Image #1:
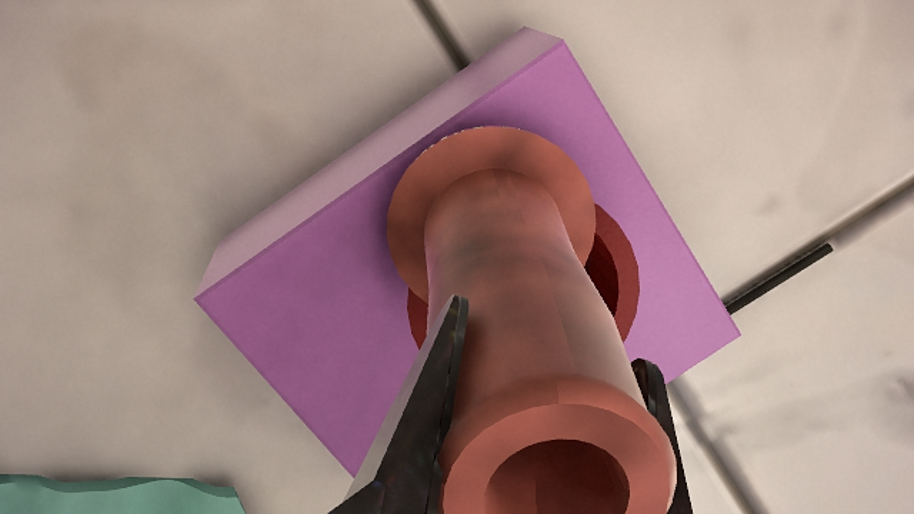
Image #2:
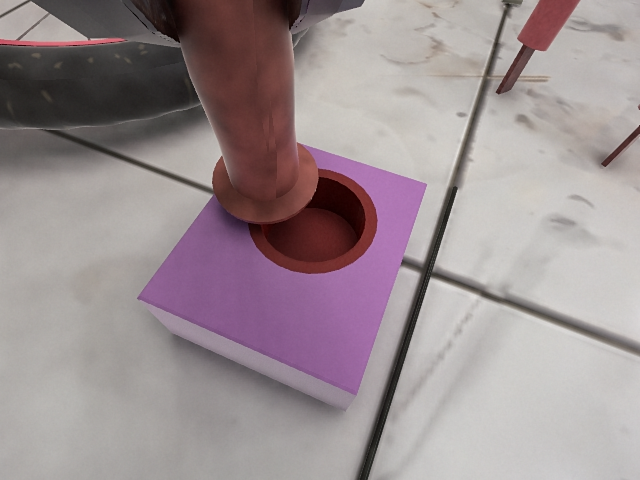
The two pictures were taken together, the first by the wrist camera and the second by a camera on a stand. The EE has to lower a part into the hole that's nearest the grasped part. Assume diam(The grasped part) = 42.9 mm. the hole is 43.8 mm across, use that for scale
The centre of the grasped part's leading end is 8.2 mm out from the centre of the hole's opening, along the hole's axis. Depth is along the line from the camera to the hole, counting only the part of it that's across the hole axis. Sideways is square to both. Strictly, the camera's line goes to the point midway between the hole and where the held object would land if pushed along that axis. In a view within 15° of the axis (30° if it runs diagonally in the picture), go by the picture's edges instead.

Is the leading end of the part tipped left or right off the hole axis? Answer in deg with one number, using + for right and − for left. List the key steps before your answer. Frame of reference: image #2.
Leading end at (266, 179)
50 mm back along its center line: (245, 78)
If it were straight, that would be at (250, 67)
The difference has a component of 5.0 px left
At about 3.44 px/mm, that's 5.0 / 3.44 = 1.5 mm
Its back end leans asin(1.5 / 50) = 2° that way, so its leading end points right
Answer: 2
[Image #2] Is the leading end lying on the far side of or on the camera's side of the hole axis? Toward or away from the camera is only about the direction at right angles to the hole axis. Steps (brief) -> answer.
Image #2: leading end at (266, 179), hole at (313, 216)
Image #1: leading end at (490, 223), hole at (525, 299)
Let g be the gap along the axis, d the offset away from image #2's camera, and s the offset to the right in image #2
s ≈ -18.3 mm
In image #2 it looks 14.5 mm out along the axis: 0.58 g + 0.81 d + 0.08 s = 14.5
In image #1 it looks -17.3 mm out along the axis: 0.42 g - 0.51 d + 0.74 s = -17.3
Solving: g = 8.0 mm, d = 14.0 mm
Answer: far side
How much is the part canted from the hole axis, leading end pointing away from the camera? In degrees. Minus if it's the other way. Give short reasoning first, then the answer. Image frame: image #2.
Leading end at (266, 179)
50 mm back along its center line: (245, 78)
If it were straight, that would be at (250, 67)
The difference has a component of 10.6 px towards the camera
At about 2.05 px/mm, that's 10.6 / 2.05 = 5.2 mm
Its back end leans asin(5.2 / 50) = 6° that way, so its leading end points away from the camera
Answer: 6
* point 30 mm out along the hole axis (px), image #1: (556, 357)
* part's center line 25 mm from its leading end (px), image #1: (502, 274)
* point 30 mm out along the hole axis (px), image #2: (314, 165)
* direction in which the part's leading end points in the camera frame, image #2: [-0.01, 0.44, 0.90]
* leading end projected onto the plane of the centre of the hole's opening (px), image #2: (268, 192)
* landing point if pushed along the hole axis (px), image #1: (484, 213)
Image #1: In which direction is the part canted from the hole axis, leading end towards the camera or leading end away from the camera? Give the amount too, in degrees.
towards, 2°
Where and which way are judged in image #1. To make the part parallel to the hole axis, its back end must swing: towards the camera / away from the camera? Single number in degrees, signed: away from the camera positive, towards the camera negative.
-2
